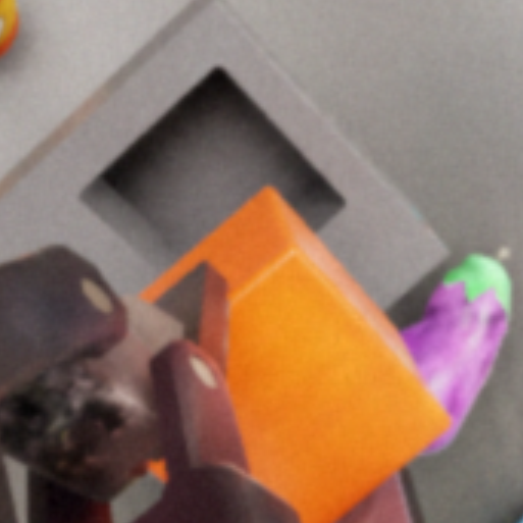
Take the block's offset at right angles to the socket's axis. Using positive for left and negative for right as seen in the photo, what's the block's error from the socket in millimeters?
-6.0 mm
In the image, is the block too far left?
No
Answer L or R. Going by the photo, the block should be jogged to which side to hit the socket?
L
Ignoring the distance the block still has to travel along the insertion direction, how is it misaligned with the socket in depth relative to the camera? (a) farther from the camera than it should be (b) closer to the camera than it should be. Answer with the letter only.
a
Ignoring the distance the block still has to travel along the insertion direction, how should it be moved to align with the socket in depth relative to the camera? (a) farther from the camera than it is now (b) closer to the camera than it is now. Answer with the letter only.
b
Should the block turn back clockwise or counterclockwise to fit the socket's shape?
counterclockwise
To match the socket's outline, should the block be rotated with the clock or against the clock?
against
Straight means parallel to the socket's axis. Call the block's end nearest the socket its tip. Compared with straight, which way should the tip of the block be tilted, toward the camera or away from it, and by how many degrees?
Toward the camera, 3°
